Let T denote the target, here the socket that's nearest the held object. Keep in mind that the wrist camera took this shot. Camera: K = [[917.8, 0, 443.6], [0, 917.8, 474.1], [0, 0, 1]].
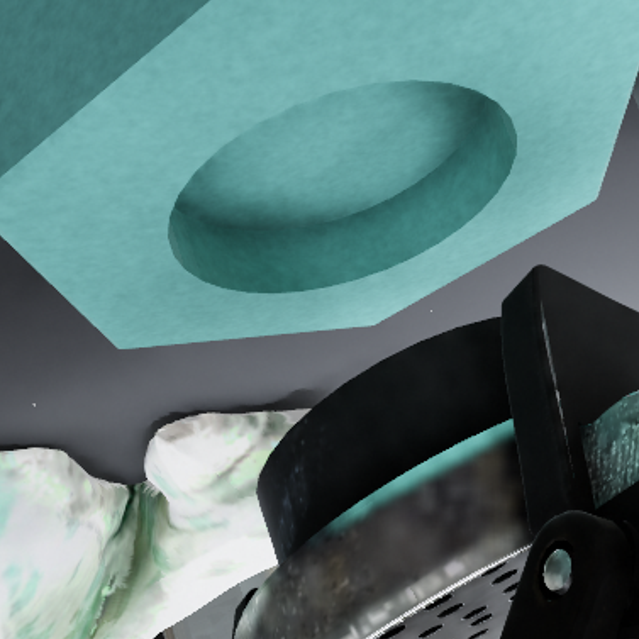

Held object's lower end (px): (423, 428)
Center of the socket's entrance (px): (347, 203)
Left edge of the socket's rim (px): (176, 262)
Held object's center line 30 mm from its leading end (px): (505, 579)
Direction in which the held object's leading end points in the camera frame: [-0.45, -0.83, 0.33]
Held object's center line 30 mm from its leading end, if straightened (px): (480, 594)
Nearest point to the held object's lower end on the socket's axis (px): (426, 432)
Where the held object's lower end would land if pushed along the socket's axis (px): (343, 195)

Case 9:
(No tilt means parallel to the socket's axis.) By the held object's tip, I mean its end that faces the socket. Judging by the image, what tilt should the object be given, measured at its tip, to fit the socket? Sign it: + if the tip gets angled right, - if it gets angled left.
9°

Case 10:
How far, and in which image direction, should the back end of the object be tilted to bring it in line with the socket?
9° to the left

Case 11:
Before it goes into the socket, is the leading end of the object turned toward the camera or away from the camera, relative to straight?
away

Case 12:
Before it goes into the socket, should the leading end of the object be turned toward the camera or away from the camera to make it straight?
toward

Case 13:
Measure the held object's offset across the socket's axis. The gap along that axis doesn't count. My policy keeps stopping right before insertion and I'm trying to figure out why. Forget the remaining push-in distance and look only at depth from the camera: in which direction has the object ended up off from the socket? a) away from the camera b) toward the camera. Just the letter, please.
b

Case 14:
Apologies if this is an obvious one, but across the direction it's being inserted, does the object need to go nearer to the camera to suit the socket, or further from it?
further
